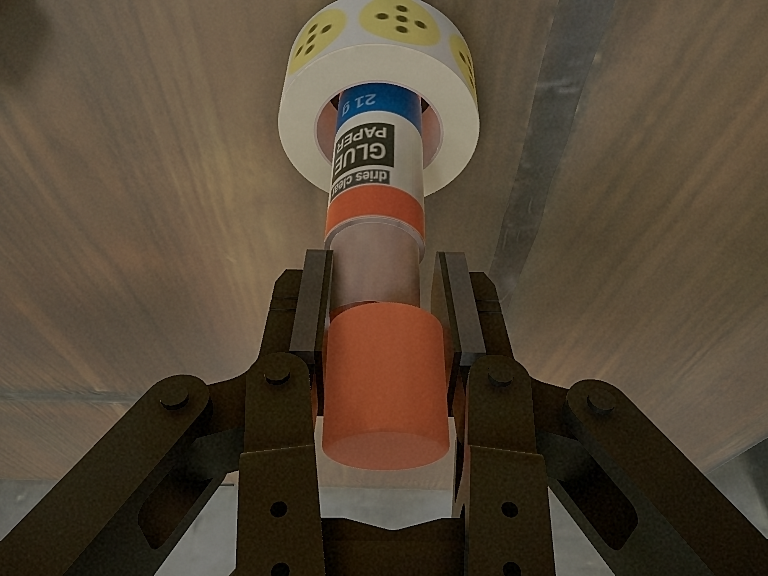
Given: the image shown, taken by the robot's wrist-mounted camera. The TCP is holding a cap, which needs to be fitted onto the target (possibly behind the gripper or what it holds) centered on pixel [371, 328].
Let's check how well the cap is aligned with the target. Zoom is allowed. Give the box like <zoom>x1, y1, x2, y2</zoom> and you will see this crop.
<zoom>240, 270, 490, 520</zoom>
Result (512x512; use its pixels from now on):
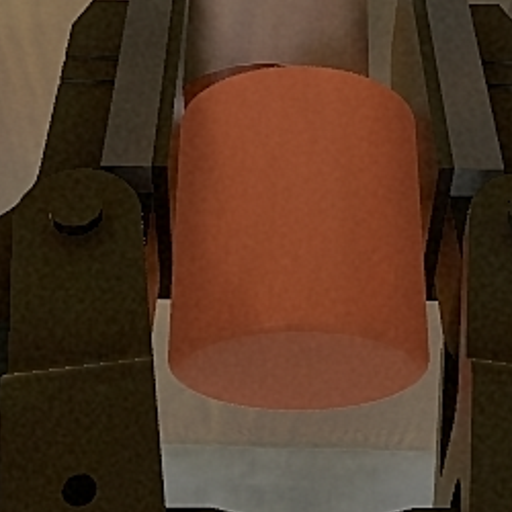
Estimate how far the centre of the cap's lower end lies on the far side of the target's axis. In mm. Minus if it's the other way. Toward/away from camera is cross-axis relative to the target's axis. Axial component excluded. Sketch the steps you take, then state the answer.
Leading end at [297, 129], target at [269, 119]
Gap along the axis ≈ 3.1 mm
Pushed straight on, it lands at [298, 106]
Its miss has a component of 13.2 px closer to the camera
Scale that way ≈ 4.37 px/mm
Offset = 13.2 / 4.37 = 3.0 mm
Answer: -3.0
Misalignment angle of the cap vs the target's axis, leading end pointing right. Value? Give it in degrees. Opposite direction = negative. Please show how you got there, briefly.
Leading end at [297, 129]
20 mm back along its center line: [298, 293]
If it were straight, that would be at [294, 293]
The difference has a component of 3.9 px right
At about 9.46 px/mm, that's 3.9 / 9.46 = 0.4 mm
Its back end leans asin(0.4 / 20) = 1° that way, so its leading end points left
Answer: -1
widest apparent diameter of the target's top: 202 px
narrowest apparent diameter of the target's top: 103 px
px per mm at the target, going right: 8.4
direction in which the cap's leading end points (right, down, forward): [0.00, -0.82, 0.57]
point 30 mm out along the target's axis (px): [260, 366]
